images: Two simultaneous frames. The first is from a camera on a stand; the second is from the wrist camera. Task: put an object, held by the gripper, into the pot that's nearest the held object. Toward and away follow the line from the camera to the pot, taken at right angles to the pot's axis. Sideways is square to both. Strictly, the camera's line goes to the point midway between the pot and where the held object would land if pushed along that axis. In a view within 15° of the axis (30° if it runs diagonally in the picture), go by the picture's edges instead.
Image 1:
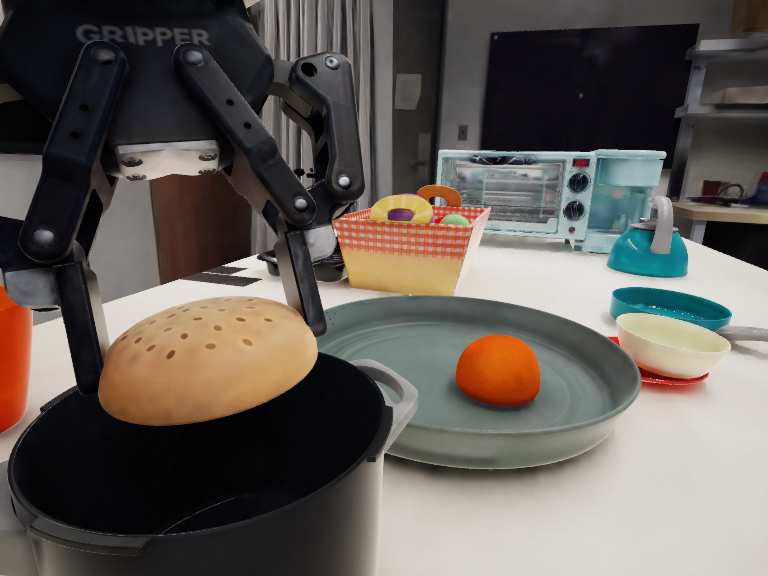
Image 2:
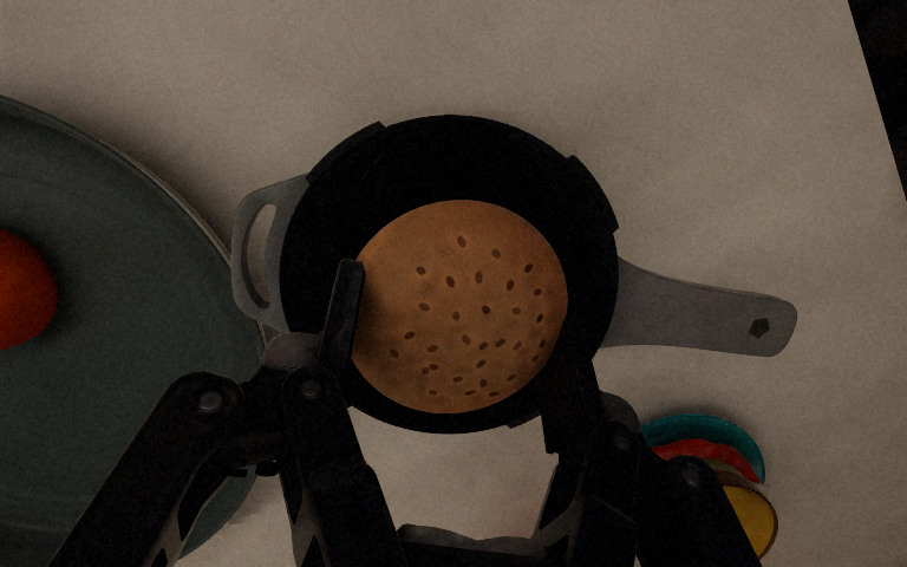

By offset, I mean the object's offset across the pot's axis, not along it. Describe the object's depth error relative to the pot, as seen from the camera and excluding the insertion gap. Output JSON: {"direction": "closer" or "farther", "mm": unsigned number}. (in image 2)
{"direction": "closer", "mm": 0.9}
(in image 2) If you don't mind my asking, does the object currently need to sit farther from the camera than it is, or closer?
farther
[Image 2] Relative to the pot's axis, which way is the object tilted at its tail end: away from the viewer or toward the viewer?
Away
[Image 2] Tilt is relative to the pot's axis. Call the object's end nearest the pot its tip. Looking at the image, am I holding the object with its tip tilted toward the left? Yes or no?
Yes
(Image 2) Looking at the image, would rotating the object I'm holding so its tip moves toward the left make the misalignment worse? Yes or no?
Yes
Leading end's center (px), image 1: (217, 369)
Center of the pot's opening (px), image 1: (220, 408)
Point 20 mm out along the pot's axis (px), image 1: (217, 354)
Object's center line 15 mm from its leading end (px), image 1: (209, 326)
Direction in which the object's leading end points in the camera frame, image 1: [0.06, 0.96, 0.26]
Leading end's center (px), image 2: (454, 306)
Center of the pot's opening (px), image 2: (450, 291)
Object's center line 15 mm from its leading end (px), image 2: (459, 328)
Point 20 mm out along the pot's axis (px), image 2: (452, 315)
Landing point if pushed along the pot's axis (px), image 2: (452, 289)
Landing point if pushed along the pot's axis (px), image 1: (220, 410)
